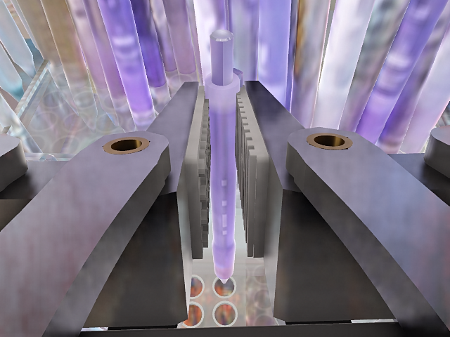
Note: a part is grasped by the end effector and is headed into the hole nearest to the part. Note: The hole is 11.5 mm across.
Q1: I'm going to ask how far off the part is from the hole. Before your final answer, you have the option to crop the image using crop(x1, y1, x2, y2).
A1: crop(180, 220, 280, 320)
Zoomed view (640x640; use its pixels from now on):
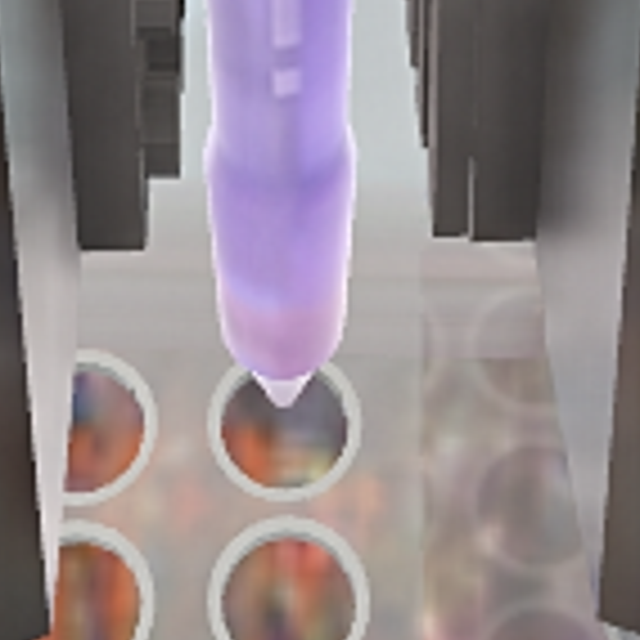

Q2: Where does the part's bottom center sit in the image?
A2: (283, 401)

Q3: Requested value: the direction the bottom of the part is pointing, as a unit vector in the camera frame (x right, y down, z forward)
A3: [0.00, 0.68, 0.74]

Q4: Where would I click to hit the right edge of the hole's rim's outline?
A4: (349, 423)

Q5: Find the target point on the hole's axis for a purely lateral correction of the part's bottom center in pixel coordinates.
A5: (284, 418)

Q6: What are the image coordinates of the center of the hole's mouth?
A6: (284, 422)

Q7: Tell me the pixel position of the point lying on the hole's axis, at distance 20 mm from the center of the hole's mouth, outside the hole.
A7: (286, 348)

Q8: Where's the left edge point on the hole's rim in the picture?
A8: (219, 420)

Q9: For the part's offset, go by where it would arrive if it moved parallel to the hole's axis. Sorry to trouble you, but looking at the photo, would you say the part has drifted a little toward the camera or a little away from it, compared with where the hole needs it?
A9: away

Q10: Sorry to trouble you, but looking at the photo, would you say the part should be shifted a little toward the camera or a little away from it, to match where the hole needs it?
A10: toward

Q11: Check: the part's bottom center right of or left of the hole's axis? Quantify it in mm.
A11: 0.2 mm left

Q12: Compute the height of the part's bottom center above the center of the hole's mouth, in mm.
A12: 1.1

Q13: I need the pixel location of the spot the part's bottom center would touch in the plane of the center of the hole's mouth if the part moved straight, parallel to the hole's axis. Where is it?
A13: (282, 404)

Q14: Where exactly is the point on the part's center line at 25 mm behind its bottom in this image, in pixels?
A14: (281, 270)

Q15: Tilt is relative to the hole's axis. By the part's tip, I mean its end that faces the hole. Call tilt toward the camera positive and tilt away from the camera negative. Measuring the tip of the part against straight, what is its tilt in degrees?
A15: +6.5°

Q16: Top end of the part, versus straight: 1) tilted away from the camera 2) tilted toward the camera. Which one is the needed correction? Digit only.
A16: 2

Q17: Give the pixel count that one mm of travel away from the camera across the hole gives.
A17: 11.3

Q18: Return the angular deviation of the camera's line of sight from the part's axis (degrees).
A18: 23.6
